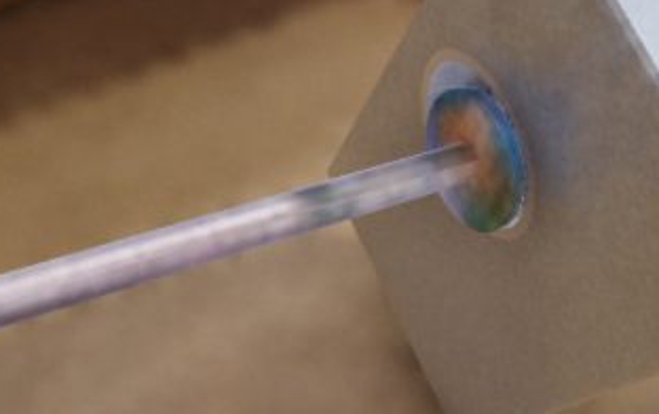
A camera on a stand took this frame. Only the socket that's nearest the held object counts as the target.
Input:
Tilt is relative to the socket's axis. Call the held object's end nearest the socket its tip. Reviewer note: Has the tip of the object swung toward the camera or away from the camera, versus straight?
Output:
The tip has swung 7.4° away from the camera.
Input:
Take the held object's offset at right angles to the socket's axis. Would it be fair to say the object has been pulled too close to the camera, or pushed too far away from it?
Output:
pulled
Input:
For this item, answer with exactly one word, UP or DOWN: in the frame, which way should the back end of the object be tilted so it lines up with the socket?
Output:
DOWN
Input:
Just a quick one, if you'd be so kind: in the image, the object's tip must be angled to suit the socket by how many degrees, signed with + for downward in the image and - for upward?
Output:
-4.5°
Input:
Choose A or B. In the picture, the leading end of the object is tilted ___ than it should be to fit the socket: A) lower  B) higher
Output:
A
